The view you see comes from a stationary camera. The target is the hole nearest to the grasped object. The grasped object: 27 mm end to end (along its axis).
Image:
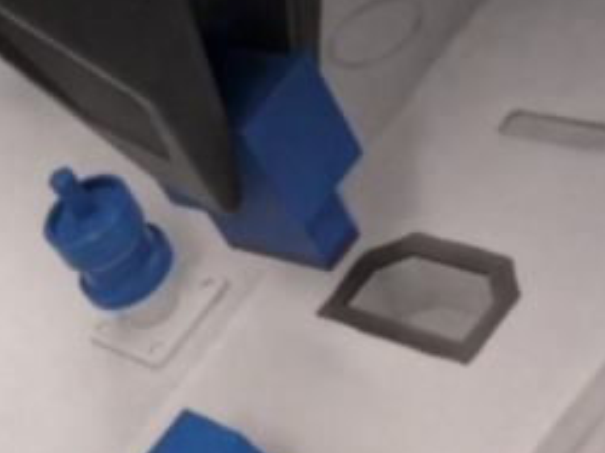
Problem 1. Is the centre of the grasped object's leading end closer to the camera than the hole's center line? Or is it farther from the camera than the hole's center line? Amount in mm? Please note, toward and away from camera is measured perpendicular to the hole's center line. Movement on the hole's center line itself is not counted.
3 mm farther
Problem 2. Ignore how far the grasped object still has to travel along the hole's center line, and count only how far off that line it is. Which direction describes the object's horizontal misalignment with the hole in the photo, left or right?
Left
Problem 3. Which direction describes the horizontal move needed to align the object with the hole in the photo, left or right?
Right
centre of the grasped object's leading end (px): [297, 235]
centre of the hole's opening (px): [423, 292]
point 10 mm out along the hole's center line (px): [397, 242]
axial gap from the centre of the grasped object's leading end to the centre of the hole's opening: 16 mm
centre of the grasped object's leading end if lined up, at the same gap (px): [379, 208]
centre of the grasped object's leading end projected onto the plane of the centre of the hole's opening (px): [345, 315]
